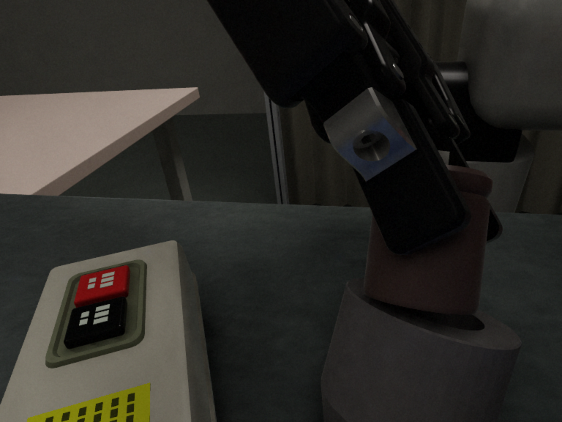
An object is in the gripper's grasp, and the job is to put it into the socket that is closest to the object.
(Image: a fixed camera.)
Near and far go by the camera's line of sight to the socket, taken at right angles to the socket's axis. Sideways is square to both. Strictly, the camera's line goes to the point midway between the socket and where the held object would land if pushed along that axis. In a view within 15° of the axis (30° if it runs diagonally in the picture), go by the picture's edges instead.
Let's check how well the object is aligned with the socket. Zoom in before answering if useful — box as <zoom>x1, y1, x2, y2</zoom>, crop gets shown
<zoom>290, 182, 530, 422</zoom>
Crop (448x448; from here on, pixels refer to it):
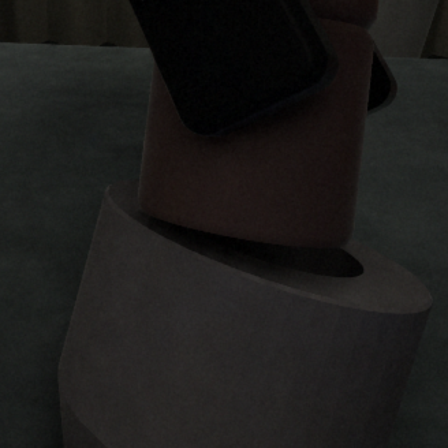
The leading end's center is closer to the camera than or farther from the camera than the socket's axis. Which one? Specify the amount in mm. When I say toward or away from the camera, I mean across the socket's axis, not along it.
13.3 mm closer
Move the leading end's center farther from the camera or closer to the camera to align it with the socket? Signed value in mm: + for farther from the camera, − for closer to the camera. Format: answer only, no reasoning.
13.3
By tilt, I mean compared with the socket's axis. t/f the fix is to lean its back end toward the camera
true
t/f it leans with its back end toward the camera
false
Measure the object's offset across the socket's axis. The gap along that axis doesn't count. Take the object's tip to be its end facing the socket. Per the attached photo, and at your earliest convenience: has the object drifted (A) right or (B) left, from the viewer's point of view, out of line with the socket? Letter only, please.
B
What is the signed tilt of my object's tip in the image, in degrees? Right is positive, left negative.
9°
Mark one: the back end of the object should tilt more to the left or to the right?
right
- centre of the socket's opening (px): (258, 233)
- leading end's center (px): (239, 223)
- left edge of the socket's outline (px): (162, 200)
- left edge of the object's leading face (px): (137, 205)
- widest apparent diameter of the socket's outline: 212 px
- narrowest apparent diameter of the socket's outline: 44 px
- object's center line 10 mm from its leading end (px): (246, 161)
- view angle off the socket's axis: 77 deg
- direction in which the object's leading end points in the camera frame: [-0.12, 0.99, -0.04]
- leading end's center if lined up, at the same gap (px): (263, 214)
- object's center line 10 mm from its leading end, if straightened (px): (256, 164)
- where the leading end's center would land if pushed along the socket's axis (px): (233, 244)
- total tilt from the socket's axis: 10 deg
